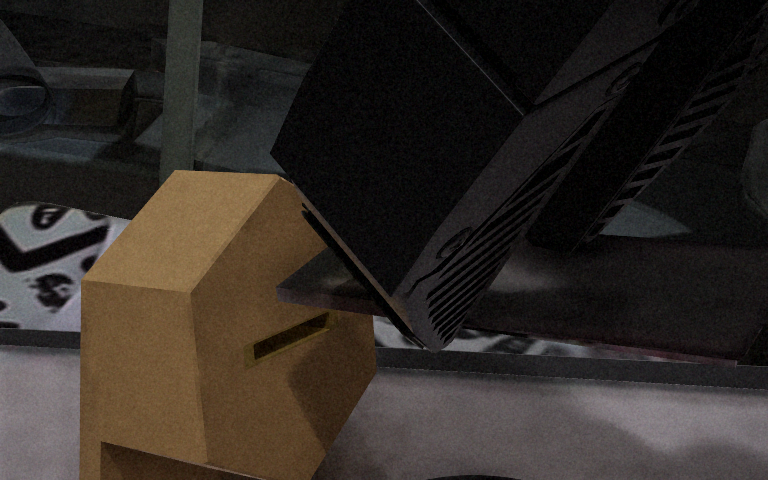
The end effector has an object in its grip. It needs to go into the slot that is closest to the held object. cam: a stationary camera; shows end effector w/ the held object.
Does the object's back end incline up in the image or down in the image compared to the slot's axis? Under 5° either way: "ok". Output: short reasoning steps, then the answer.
Leading end at (307, 268)
50 mm back along its center line: (552, 288)
If it were straight, that would be at (552, 291)
The difference has a component of 3.0 px up in the image
At about 6.17 px/mm, that's 3.0 / 6.17 = 0.5 mm
Its back end leans asin(0.5 / 50) = 1° that way, so its leading end points down in the image
Answer: ok

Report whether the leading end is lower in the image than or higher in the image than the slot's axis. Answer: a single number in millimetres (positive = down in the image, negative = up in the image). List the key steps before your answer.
Leading end at (307, 268), slot at (293, 336)
Gap along the axis ≈ 8.3 mm
Pushed straight in, it lands at (272, 264)
Its miss has a component of 68.9 px up in the image
Scale that way ≈ 5.25 px/mm
Offset = 68.9 / 5.25 = 13.1 mm
Answer: -13.1

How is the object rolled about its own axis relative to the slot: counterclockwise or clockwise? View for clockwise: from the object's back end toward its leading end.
Counterclockwise

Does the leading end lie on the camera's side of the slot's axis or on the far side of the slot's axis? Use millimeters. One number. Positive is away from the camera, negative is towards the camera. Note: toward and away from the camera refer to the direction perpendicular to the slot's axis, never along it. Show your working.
Leading end at (307, 268), slot at (293, 336)
Gap along the axis ≈ 8.3 mm
Pushed straight in, it lands at (272, 264)
Its miss has a component of 29.4 px towards the camera
Scale that way ≈ 3.24 px/mm
Offset = 29.4 / 3.24 = 9.1 mm
Answer: -9.1
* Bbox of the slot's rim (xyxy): [253, 311, 330, 363]
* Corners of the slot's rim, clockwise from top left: (253, 344), (328, 311), (330, 329), (255, 363)
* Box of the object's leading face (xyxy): [269, 237, 342, 300]
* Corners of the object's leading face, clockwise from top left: (269, 286), (339, 237), (342, 250), (272, 300)
